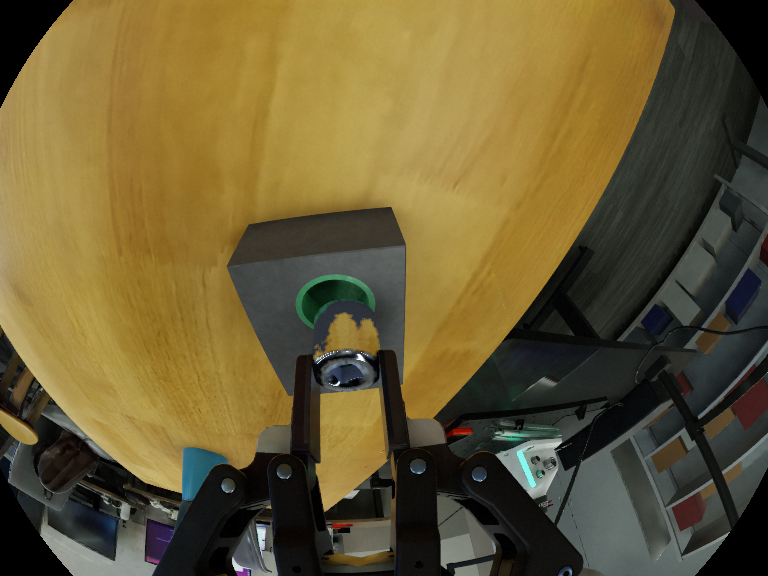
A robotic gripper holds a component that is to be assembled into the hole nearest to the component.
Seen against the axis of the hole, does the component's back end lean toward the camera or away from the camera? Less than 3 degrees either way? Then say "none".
none
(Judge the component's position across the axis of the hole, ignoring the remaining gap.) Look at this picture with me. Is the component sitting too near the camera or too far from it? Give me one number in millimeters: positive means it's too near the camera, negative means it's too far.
-1.5 mm
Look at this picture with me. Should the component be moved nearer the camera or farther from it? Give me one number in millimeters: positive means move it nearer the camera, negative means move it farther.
+1.5 mm
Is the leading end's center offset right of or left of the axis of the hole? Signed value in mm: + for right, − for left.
4.1
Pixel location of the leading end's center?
x=345, y=321
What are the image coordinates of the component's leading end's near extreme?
x=344, y=298
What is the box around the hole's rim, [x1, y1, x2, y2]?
[301, 279, 369, 330]
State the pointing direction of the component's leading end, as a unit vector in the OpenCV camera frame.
[-0.11, -0.63, 0.77]
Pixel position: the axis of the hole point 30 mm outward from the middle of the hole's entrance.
x=336, y=360
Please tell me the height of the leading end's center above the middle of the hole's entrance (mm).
8.1 mm
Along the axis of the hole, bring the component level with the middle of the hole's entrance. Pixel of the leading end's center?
x=344, y=309
